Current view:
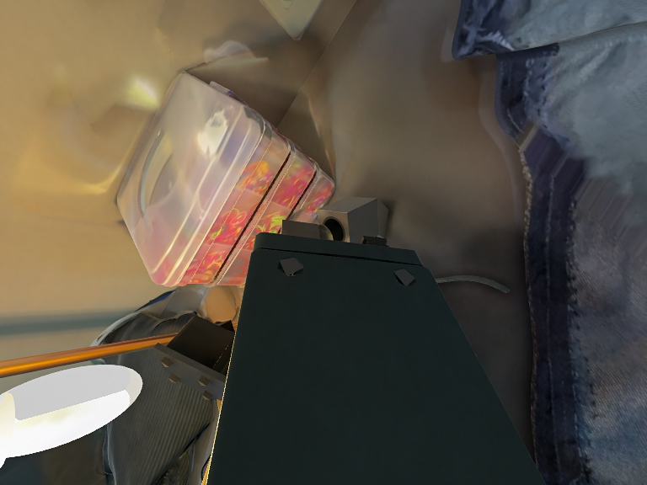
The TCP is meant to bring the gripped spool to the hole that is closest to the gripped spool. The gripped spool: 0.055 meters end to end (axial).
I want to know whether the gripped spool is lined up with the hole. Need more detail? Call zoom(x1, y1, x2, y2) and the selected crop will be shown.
zoom(290, 180, 390, 280)
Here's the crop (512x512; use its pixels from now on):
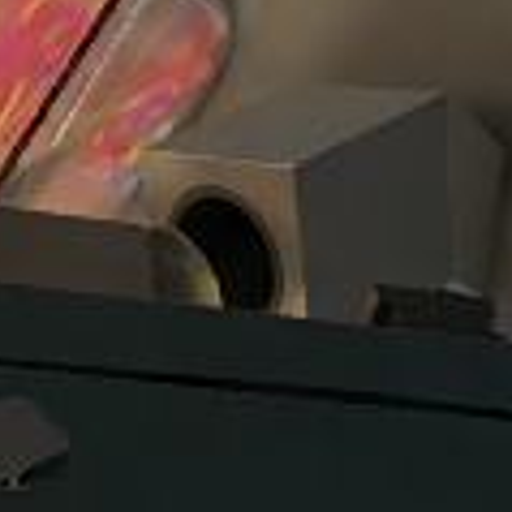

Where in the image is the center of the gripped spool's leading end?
[172, 290]

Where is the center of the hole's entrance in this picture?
[222, 262]

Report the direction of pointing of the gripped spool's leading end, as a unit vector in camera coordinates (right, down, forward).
[0.66, -0.38, 0.64]

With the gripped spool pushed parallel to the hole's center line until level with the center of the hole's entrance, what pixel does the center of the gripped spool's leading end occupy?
[243, 251]

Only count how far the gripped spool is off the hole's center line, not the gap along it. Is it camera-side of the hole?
Yes.

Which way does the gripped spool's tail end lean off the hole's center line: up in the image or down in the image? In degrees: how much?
Down, 1°
